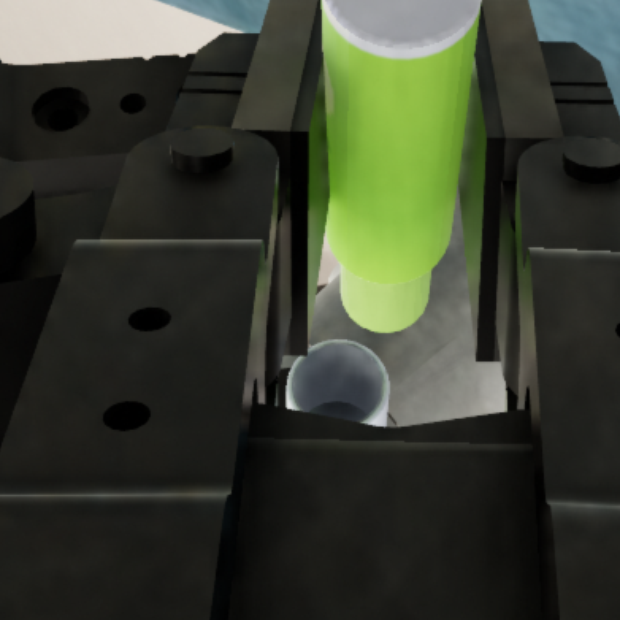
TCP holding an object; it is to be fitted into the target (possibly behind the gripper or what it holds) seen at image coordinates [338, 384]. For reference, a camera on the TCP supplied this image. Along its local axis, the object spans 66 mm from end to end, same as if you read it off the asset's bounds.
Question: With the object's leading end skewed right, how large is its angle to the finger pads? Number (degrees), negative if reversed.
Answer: -1
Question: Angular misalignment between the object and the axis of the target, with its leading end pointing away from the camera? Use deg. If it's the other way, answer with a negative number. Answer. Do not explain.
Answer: 7
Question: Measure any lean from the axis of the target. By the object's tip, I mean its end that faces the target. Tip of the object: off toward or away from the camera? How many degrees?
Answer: Away, 7°
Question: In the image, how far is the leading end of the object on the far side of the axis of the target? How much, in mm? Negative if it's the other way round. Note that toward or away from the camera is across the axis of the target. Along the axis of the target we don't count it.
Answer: -3.6
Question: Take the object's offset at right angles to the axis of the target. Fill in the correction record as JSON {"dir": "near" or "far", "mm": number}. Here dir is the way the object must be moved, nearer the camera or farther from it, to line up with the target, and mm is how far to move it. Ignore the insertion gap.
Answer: {"dir": "far", "mm": 3.6}
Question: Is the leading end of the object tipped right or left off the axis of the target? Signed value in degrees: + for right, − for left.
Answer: 1
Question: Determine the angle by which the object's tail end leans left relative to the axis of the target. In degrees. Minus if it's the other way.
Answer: 1
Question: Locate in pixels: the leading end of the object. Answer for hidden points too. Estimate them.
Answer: [384, 290]
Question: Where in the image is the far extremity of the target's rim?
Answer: [340, 344]
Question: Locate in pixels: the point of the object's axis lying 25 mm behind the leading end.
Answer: [390, 195]
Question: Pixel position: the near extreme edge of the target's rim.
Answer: [335, 426]
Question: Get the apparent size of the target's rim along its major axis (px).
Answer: 88 px
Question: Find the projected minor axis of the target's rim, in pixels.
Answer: 81 px
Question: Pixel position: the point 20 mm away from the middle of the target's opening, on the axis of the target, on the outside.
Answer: [340, 310]
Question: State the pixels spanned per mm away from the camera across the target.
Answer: 6.5
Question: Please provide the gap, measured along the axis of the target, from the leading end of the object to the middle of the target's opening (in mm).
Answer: 31.6 mm
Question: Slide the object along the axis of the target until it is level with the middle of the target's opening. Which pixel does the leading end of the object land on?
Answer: [375, 410]
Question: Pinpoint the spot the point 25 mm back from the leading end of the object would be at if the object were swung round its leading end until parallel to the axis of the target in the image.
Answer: [393, 173]
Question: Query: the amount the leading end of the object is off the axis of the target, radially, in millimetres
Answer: 6.6 mm
